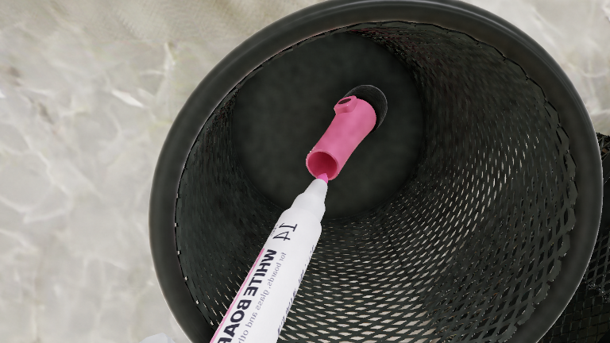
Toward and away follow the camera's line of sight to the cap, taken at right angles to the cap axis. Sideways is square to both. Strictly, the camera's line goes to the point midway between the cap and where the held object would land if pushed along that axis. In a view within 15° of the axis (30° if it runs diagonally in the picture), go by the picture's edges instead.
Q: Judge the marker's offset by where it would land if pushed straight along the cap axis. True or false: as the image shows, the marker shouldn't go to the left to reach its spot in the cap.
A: False

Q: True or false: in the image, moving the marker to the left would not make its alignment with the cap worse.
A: True

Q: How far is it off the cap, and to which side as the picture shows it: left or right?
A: 2.1 mm to the right

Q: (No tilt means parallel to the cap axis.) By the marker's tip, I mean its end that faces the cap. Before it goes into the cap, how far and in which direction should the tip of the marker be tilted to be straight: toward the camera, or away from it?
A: 3° toward the camera

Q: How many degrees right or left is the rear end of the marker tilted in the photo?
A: 5° right.

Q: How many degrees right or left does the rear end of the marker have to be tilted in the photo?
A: 5° left.
